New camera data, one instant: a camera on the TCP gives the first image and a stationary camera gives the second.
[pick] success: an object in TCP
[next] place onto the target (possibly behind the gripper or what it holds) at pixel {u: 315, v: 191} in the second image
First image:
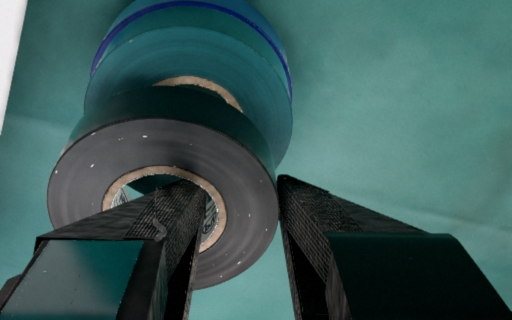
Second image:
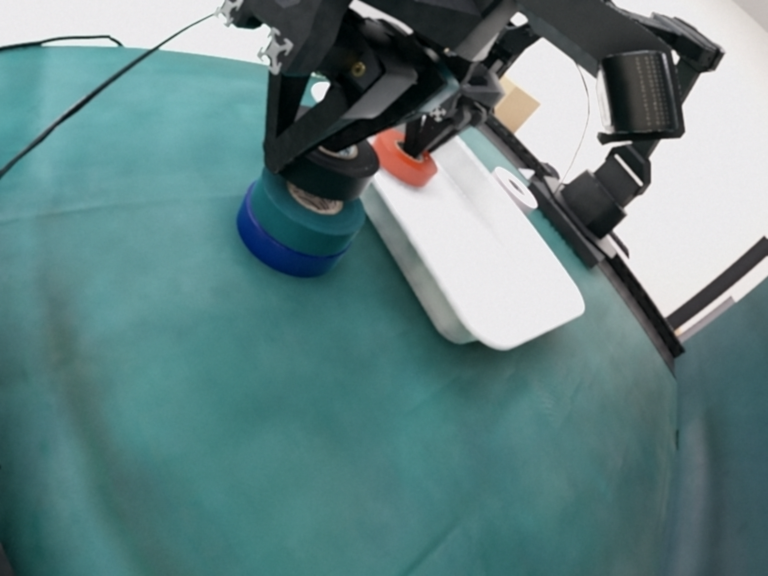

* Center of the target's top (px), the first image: (189, 126)
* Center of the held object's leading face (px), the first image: (171, 179)
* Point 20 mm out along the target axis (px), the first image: (184, 161)
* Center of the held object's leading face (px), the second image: (315, 161)
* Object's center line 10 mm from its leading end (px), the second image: (322, 149)
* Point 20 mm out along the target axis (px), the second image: (331, 166)
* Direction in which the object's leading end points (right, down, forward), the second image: [-0.54, 0.58, 0.62]
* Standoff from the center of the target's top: 11.2 mm
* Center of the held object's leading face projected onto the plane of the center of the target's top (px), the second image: (307, 175)
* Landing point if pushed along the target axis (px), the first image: (174, 159)
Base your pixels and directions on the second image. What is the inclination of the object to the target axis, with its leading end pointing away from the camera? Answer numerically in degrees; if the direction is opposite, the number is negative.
+1
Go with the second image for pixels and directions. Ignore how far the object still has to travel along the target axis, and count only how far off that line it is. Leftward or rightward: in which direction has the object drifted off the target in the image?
Leftward
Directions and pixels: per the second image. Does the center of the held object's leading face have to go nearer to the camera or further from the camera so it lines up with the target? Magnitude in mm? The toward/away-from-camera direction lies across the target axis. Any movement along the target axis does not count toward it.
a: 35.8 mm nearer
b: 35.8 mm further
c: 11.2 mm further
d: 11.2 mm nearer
d
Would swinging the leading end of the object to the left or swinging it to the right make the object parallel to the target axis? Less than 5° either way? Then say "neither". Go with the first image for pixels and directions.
neither
